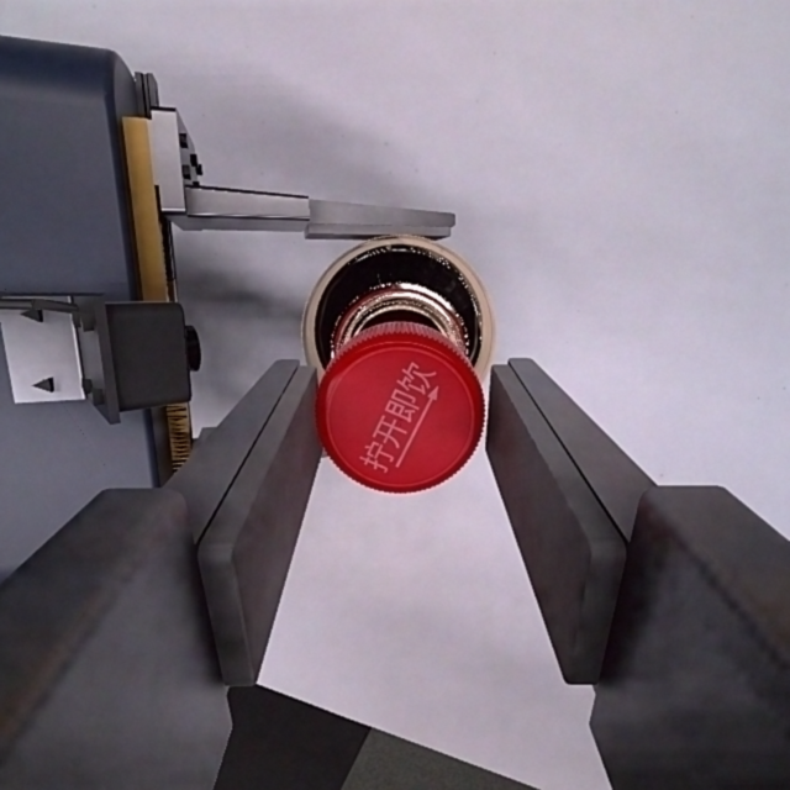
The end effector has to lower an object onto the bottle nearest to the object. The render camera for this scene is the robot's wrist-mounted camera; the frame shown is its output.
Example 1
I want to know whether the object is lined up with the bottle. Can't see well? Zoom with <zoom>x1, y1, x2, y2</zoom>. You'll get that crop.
<zoom>220, 220, 560, 560</zoom>
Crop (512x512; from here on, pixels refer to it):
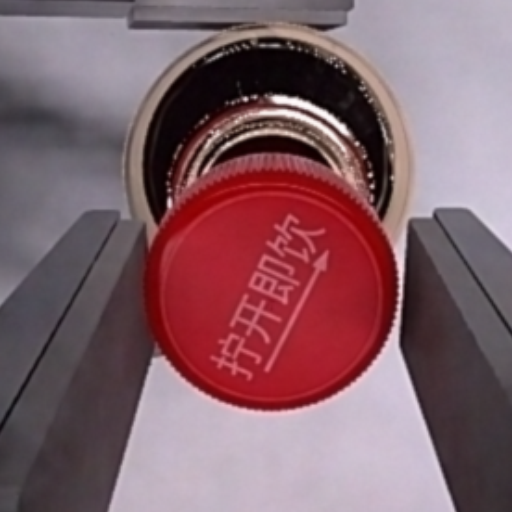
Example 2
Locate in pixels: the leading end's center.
(270, 268)
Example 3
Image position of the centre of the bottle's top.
(271, 216)
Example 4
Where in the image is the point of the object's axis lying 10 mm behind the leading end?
(271, 293)
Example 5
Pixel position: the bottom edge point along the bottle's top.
(271, 307)
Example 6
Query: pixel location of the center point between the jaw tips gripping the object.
(276, 283)
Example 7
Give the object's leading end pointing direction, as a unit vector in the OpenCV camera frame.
[0.00, -0.28, 0.96]
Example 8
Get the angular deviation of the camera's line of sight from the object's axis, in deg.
17°
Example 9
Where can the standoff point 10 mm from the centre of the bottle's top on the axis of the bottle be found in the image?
(272, 228)
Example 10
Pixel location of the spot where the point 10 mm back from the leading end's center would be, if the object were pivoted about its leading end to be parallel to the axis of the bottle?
(270, 287)
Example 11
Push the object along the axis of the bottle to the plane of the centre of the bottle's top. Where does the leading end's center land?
(270, 259)
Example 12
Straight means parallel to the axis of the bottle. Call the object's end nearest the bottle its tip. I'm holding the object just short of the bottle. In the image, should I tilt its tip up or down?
Down
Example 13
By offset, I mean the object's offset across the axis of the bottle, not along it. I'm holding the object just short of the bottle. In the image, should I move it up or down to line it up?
up
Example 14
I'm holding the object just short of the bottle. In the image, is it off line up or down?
down
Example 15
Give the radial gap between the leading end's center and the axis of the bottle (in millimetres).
6 mm
